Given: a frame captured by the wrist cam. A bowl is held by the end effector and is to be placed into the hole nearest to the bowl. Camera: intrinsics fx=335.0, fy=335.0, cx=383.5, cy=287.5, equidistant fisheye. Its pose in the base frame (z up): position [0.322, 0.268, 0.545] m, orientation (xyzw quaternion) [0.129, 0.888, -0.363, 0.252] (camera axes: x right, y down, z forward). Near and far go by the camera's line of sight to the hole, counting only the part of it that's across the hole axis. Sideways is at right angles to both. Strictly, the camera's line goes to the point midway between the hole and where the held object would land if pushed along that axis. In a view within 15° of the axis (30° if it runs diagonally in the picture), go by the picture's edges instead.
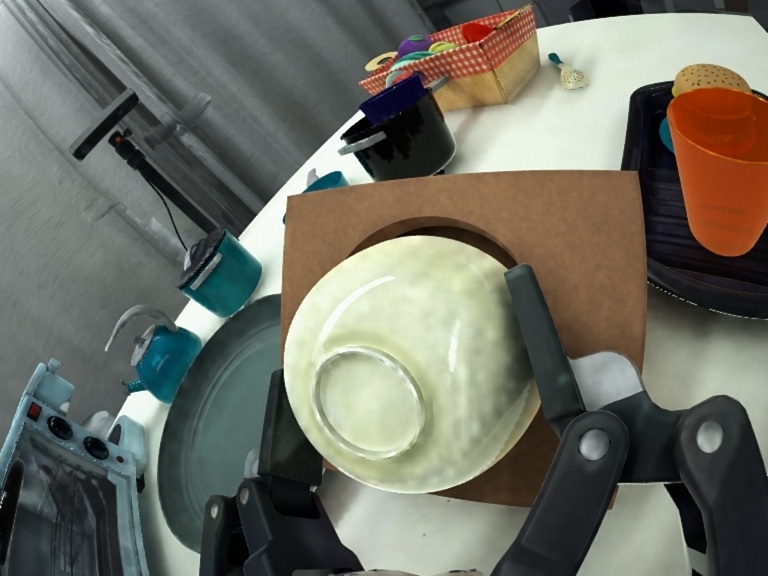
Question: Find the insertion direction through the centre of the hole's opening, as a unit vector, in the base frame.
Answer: [0.00, -0.61, -0.80]

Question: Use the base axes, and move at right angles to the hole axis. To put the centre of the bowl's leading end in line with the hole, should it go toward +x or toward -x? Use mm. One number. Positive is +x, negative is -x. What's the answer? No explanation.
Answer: -1

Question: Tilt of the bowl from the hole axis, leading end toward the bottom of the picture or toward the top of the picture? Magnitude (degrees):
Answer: 5° up

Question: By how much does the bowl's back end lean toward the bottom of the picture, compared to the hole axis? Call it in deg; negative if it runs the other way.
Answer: 5

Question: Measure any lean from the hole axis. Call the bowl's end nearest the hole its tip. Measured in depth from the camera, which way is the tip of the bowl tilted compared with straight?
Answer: Toward the camera

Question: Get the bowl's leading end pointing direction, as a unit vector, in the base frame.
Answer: [-0.07, -0.67, -0.74]
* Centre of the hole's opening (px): (422, 327)
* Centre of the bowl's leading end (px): (418, 361)
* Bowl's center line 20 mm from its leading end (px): (393, 382)
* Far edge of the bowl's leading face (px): (324, 392)
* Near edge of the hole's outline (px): (530, 279)
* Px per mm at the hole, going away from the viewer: 2.6
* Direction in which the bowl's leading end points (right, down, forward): [0.42, -0.08, 0.90]
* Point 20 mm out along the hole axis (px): (403, 331)
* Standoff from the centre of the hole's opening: 15 mm
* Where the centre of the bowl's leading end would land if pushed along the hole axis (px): (431, 354)
